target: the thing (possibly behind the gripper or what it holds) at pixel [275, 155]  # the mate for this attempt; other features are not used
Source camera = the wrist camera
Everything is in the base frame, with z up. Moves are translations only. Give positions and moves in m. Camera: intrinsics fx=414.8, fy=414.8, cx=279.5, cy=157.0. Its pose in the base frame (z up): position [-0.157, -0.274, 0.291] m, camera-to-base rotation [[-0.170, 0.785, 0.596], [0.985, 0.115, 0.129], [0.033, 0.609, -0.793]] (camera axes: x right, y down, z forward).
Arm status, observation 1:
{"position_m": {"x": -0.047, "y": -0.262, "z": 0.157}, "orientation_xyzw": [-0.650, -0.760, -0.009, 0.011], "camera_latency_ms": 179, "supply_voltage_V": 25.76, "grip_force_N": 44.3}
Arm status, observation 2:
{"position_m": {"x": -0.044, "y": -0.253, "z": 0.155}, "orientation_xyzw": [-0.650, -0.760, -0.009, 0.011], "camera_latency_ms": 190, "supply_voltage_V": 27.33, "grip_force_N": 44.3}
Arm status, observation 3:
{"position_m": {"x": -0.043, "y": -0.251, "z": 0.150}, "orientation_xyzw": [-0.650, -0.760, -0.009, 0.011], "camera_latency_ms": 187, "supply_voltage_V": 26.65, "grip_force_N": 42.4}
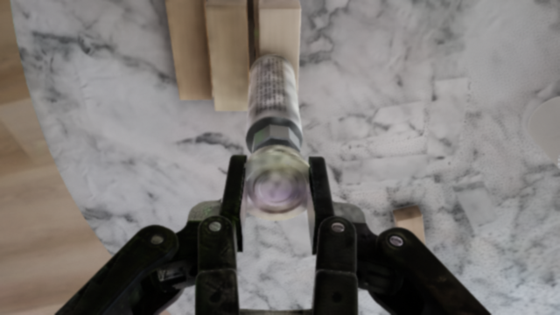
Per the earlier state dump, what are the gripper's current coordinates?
{"x": -0.043, "y": -0.251, "z": 0.150}
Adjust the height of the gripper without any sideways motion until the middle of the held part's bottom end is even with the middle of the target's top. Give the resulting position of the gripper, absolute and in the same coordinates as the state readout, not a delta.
{"x": -0.043, "y": -0.251, "z": 0.135}
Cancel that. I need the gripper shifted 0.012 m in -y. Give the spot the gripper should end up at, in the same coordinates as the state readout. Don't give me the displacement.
{"x": -0.043, "y": -0.263, "z": 0.150}
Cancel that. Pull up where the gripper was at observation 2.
{"x": -0.044, "y": -0.253, "z": 0.155}
